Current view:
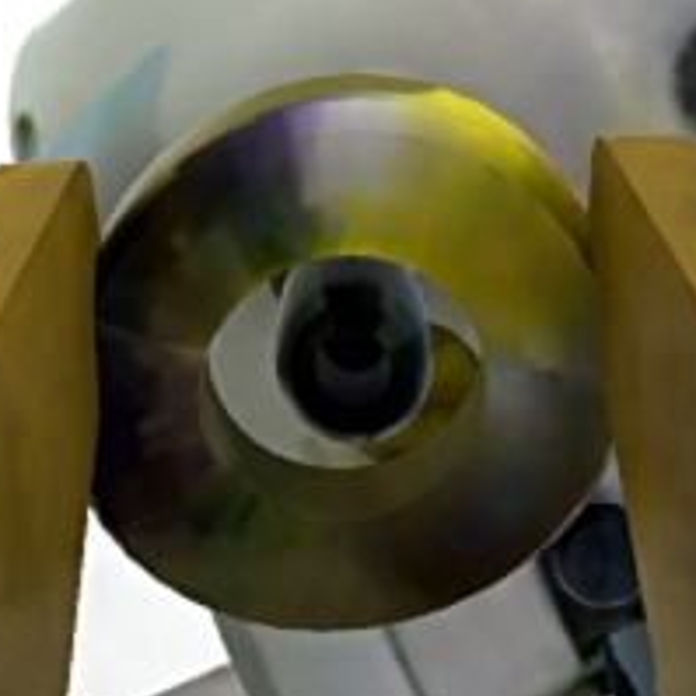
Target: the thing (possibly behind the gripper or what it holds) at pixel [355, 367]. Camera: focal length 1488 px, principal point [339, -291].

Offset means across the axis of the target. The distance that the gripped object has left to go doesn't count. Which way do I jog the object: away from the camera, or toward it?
away
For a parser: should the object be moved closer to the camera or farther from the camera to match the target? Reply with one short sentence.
It should be moved farther from the camera.
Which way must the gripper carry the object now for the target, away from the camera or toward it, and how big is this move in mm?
Away from the camera, 5.4 mm.
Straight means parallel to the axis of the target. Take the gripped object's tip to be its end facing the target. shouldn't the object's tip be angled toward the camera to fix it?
no
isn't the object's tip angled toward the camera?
yes
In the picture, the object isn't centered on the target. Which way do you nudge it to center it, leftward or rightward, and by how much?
Rightward, 1.2 mm
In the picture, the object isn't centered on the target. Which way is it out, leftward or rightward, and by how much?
Leftward, 1.2 mm
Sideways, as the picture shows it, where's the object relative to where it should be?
Too far left
